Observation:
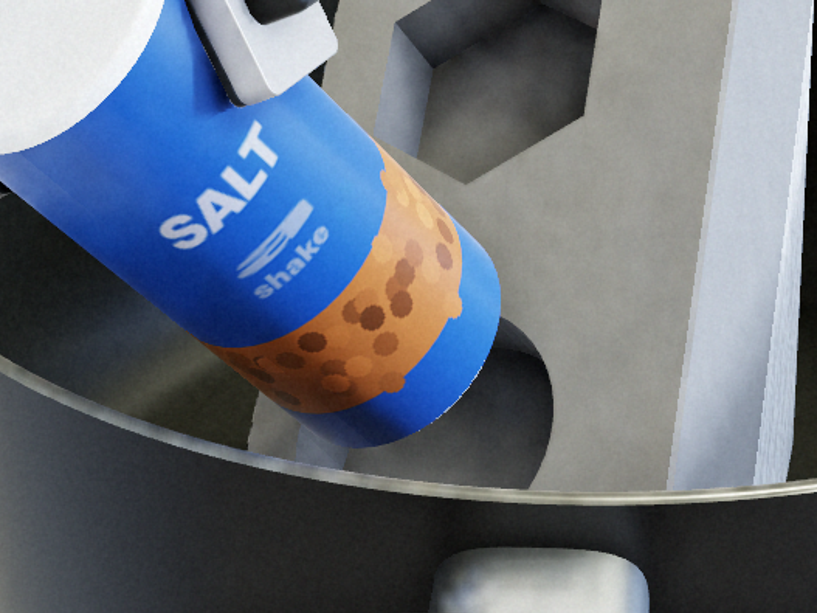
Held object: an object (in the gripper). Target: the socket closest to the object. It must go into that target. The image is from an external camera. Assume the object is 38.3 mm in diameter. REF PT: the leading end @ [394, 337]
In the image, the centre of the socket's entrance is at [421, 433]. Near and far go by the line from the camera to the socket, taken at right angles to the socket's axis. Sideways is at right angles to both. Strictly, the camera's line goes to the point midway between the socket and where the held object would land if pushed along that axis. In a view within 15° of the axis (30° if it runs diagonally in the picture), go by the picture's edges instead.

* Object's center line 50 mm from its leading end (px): [206, 169]
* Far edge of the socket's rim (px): [342, 354]
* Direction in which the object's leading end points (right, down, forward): [0.50, 0.46, 0.74]
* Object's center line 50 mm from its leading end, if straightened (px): [235, 177]
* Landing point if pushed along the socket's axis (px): [432, 375]
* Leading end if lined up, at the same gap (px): [383, 396]
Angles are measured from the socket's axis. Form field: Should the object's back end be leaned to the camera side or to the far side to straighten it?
The back end should be leaned 6° to the camera side.
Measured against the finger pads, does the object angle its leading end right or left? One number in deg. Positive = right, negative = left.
-1
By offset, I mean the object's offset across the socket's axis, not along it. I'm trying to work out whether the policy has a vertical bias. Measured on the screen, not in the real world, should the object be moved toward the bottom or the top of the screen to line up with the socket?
Bottom
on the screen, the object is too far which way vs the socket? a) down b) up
b
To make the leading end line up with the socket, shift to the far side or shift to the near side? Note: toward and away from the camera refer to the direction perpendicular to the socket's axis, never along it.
Near side
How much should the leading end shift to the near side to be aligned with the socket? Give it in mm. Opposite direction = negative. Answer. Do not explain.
6.5
